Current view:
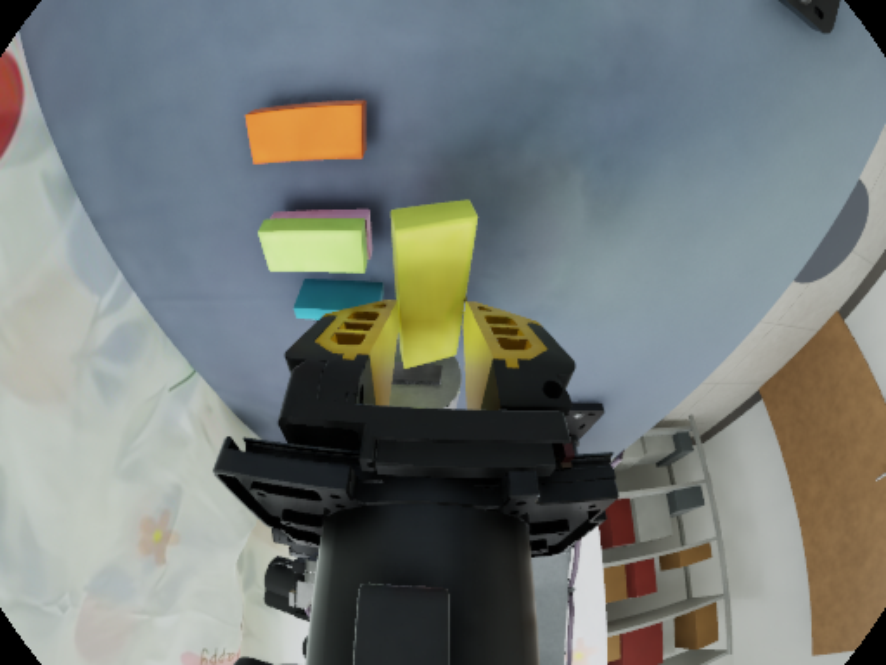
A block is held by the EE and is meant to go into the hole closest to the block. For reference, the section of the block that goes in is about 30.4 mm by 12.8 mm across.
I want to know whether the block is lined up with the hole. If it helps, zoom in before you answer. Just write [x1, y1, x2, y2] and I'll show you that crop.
[300, 120, 580, 400]
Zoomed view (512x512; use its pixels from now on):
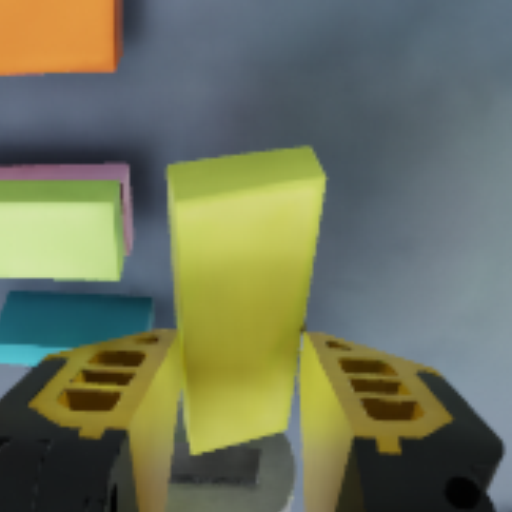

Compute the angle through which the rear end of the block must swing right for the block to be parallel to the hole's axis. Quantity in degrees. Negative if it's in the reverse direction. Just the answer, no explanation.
1

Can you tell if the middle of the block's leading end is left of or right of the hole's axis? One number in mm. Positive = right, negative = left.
8.0

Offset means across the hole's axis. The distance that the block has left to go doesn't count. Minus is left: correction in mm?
-8.0 mm

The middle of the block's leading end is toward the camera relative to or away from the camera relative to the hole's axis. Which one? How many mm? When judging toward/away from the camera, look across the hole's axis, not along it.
0.2 mm away

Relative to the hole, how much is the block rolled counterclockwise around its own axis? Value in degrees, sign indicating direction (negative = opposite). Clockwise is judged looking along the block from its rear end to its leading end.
19

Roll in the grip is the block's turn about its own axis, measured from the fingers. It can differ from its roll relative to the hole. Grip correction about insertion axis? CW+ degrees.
+18°

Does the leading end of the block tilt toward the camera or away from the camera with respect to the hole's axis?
away

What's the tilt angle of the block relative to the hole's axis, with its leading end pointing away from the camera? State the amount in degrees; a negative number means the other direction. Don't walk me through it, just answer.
4

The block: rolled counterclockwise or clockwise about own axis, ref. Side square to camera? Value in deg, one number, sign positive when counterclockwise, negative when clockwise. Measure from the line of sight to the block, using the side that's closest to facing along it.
18
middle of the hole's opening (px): (209, 465)
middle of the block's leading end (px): (236, 427)
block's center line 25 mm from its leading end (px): (238, 378)
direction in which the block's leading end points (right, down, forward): [-0.06, 0.57, 0.82]
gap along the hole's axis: 21.7 mm
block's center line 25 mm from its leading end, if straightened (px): (239, 373)
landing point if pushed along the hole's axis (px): (233, 465)
